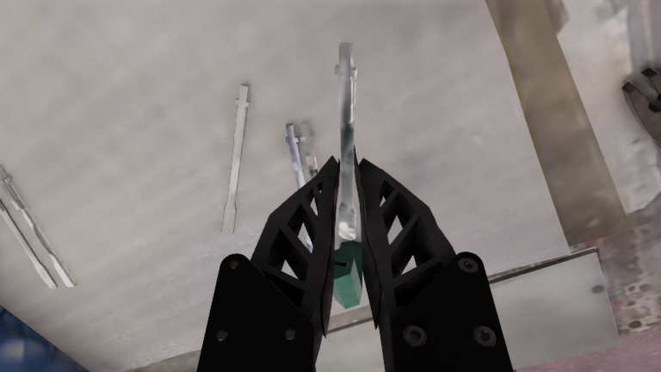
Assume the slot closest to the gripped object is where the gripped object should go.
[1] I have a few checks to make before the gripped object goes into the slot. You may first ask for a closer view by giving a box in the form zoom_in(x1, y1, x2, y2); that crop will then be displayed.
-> zoom_in(290, 180, 410, 300)
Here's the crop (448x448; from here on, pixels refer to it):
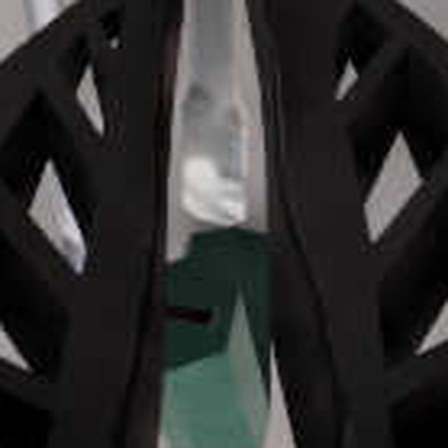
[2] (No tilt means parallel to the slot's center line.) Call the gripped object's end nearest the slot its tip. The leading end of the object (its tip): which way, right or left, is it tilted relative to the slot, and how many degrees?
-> Left, 9.9°
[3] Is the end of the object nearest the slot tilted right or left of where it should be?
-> left
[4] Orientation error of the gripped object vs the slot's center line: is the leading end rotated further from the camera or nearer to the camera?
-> Nearer
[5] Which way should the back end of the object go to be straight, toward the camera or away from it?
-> Toward the camera, by 12.9°.
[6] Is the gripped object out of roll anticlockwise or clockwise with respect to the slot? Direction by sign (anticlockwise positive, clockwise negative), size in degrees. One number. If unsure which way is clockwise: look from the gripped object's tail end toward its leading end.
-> -4.9
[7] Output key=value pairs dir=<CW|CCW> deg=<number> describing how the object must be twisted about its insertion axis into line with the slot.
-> dir=CCW deg=4.9
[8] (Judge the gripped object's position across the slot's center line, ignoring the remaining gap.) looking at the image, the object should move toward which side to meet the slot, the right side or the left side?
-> the left side
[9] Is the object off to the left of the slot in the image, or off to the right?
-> It's off to the right.
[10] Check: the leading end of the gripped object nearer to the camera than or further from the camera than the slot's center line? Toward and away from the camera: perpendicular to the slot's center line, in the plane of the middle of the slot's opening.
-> Further
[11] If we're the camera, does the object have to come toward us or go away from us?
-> toward us
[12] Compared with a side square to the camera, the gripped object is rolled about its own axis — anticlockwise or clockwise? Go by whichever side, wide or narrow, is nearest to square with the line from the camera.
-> Clockwise
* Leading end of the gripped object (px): (213, 219)
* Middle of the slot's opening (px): (178, 312)
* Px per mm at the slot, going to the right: 8.0
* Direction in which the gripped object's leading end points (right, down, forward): [0.03, 0.71, 0.70]
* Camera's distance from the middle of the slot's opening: 21.1 cm
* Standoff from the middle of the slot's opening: 10.0 mm
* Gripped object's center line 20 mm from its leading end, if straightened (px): (194, 146)
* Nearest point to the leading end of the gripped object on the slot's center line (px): (168, 282)
